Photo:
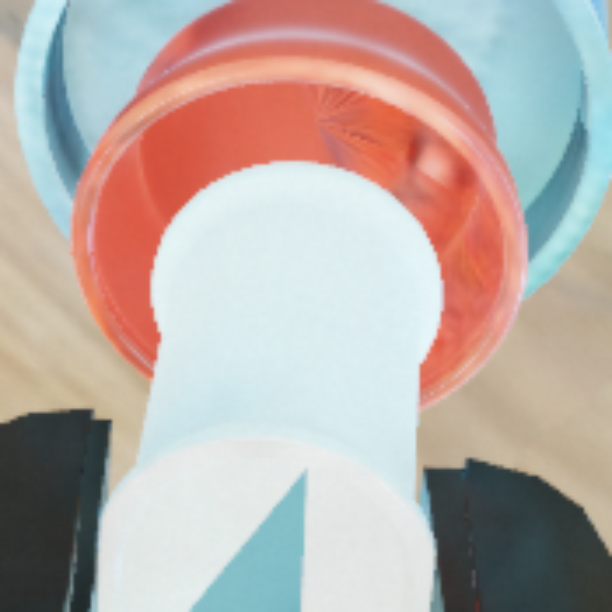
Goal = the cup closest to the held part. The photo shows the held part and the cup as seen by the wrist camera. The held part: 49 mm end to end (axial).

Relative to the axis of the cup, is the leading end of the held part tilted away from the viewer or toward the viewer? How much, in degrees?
7° away
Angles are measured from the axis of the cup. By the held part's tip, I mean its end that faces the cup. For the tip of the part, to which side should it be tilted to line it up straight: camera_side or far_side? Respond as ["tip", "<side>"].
["tip", "camera_side"]
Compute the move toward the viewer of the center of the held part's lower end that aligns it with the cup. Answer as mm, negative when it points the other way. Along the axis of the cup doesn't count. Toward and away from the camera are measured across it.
0
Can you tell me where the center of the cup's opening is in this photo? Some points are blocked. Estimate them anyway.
(296, 260)
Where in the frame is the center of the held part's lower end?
(297, 287)
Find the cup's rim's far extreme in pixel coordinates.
(274, 419)
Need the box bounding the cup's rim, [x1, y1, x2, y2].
[90, 83, 506, 421]
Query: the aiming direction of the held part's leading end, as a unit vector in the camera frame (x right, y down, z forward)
[0.08, -0.43, 0.90]
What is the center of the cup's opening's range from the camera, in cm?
24.7 cm
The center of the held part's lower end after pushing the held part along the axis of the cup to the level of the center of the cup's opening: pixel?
(300, 259)
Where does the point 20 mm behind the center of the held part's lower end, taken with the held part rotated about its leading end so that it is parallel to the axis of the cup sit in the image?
(280, 414)
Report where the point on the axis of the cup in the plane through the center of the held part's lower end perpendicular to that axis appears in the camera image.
(292, 288)
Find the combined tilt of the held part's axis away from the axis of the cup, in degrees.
7
